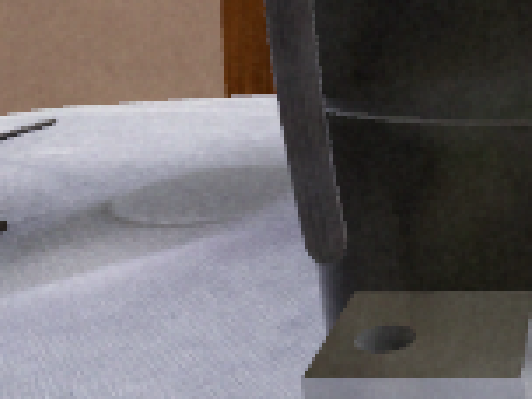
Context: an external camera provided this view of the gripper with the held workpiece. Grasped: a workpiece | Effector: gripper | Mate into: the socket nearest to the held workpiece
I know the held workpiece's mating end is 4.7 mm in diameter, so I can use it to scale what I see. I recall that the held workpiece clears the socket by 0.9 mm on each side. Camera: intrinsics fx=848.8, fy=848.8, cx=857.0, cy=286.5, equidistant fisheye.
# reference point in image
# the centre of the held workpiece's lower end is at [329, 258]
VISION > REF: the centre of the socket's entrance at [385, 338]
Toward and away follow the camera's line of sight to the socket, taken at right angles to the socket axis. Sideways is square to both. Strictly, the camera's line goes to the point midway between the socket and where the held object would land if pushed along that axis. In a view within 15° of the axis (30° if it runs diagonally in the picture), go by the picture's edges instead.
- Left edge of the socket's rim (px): [354, 342]
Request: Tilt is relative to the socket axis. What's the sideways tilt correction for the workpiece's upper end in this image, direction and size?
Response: Right, 7°
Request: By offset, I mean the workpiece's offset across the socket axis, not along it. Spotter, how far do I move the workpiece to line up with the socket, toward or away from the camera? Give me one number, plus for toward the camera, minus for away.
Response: +4 mm
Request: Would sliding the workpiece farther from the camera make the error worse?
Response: Yes
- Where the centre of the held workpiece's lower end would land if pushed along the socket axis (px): [337, 326]
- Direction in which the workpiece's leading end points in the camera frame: [0.02, 0.93, 0.37]
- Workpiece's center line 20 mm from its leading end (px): [294, 55]
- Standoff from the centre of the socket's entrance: 0.007 m
